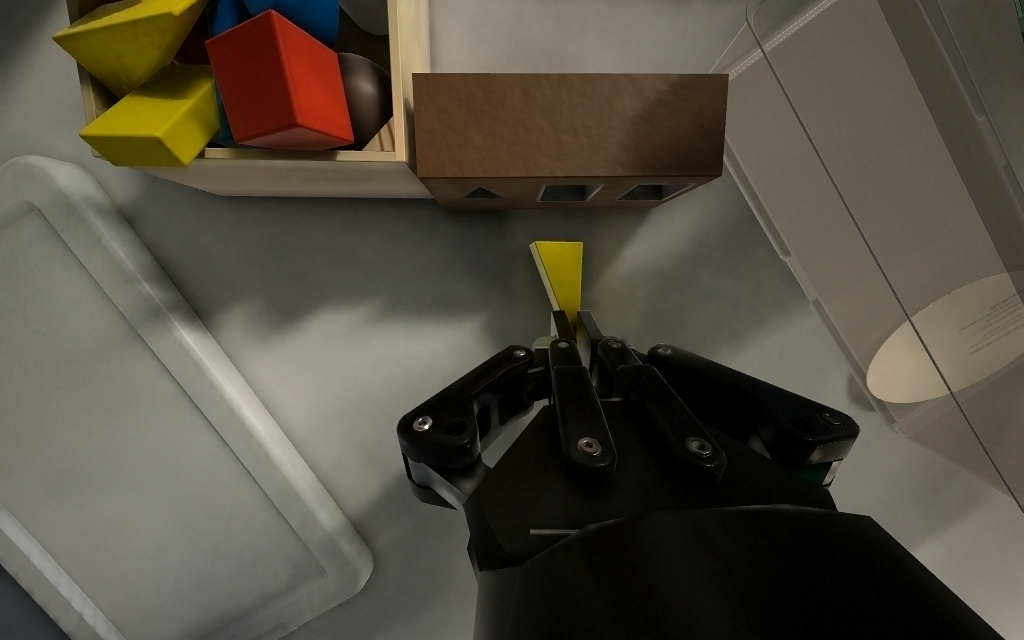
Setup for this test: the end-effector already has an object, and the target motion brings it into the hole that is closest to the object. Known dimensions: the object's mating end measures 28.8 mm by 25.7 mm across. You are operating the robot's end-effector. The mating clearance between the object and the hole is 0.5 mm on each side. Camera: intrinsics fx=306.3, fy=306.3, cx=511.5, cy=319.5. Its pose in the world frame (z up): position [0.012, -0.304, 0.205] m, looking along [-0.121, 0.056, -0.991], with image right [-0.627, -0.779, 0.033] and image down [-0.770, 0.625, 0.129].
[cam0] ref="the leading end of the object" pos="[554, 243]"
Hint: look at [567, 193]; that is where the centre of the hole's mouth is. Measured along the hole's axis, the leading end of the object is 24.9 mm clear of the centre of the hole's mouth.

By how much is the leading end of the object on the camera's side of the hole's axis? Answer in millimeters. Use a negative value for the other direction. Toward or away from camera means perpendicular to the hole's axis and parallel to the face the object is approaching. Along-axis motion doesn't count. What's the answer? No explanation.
-5.2
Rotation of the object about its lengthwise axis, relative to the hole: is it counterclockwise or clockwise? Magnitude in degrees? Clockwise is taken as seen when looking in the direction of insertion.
0.5° clockwise
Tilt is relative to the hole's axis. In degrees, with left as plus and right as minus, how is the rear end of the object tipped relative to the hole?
+2.1°
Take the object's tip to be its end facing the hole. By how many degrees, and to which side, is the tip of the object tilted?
2.1° to the right
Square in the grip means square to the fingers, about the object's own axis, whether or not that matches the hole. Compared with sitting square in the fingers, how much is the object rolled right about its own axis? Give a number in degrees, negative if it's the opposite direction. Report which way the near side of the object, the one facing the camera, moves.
3.4
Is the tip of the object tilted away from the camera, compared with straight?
No
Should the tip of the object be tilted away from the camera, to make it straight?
Yes
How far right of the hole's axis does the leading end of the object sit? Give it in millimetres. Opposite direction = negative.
-7.0
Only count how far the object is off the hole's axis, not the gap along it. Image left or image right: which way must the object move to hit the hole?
Image right
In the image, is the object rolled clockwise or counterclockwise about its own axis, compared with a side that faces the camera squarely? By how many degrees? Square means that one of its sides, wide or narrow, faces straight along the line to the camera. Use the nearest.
10.0° clockwise
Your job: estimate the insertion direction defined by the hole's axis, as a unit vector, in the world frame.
[0.79, -0.61, 0.00]
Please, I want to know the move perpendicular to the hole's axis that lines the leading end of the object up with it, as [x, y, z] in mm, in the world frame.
[-3.6, -4.7, 6.5]
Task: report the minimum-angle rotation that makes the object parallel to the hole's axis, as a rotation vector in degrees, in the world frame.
[2, 2, 2]
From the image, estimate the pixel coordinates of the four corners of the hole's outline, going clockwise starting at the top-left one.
[546, 185], [601, 185], [584, 200], [538, 201]
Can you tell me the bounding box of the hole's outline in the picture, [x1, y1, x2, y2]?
[538, 185, 601, 201]
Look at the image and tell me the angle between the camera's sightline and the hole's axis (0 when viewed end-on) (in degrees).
75.5
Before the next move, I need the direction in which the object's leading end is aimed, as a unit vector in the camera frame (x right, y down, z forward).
[0.01, -0.98, -0.18]
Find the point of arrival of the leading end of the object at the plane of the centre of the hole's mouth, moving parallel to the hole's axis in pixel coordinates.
[554, 197]
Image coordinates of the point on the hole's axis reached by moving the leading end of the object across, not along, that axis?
[567, 241]
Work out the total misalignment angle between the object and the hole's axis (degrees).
3.2
